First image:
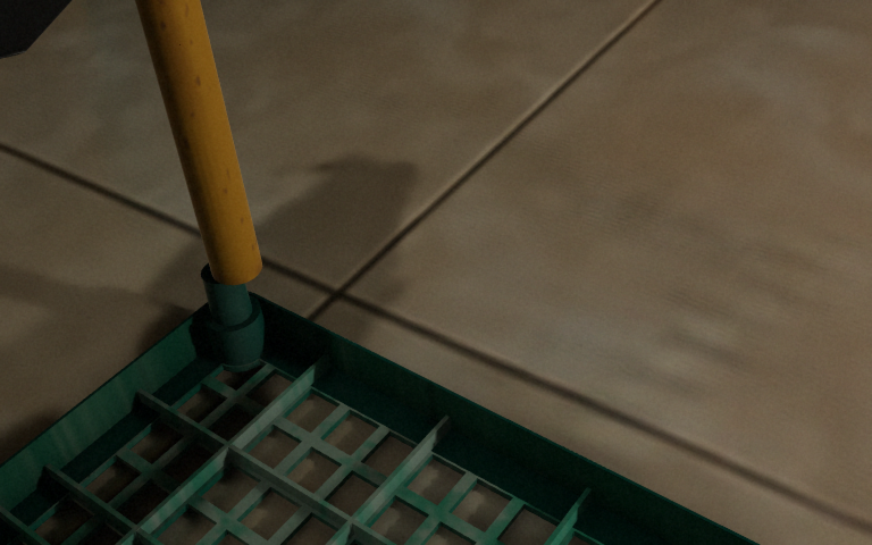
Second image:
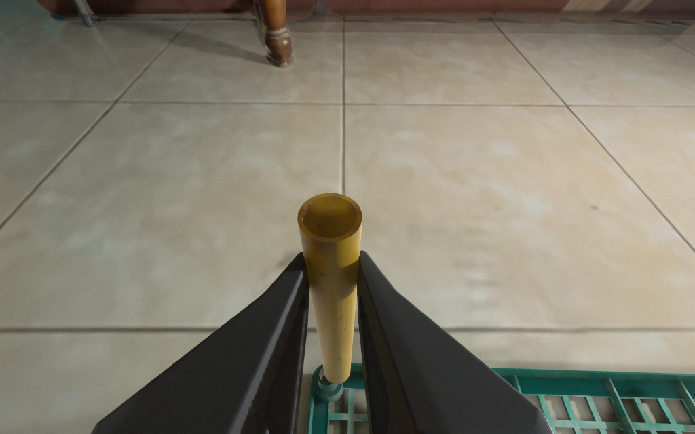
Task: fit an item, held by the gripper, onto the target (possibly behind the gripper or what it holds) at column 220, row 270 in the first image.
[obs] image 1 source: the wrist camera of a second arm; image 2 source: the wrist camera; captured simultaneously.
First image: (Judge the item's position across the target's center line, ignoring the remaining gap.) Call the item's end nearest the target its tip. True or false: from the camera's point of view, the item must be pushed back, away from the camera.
True
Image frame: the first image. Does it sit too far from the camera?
No.
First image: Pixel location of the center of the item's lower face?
(237, 268)
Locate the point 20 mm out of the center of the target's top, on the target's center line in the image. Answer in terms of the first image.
(209, 230)
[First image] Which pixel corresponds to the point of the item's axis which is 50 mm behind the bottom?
(209, 161)
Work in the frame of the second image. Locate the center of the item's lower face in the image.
(337, 369)
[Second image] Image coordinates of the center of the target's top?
(327, 374)
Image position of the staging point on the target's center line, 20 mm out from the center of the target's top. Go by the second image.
(326, 367)
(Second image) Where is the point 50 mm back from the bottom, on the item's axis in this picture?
(336, 348)
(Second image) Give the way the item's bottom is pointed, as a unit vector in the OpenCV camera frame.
[-0.01, 0.64, 0.76]
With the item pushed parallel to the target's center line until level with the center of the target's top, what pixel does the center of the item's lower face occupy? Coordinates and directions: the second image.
(337, 370)
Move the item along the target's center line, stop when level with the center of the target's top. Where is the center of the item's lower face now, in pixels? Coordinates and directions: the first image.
(238, 273)
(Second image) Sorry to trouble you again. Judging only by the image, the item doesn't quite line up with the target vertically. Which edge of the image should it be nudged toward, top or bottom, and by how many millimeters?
Bottom, 2 mm
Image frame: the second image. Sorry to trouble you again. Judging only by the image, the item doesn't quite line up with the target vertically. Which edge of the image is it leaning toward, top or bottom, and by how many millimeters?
Top, 2 mm
